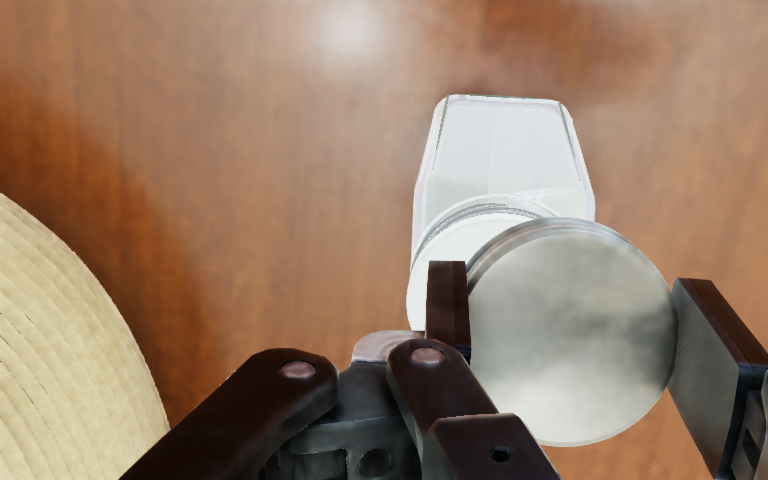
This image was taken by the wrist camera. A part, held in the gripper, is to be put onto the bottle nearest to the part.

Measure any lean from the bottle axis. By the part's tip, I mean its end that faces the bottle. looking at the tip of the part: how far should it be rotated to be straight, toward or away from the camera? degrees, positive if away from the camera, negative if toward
-15°
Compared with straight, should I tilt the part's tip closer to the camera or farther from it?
Closer to the camera.
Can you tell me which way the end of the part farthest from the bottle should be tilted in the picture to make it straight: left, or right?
Left
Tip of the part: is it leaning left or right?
Left.
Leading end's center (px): (556, 325)
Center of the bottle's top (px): (499, 308)
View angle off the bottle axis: 28°
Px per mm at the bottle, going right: 4.8
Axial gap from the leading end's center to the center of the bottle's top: 6.8 mm
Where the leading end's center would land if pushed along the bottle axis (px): (553, 310)
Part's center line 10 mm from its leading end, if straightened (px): (559, 350)
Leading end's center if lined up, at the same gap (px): (499, 323)
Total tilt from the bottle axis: 17°
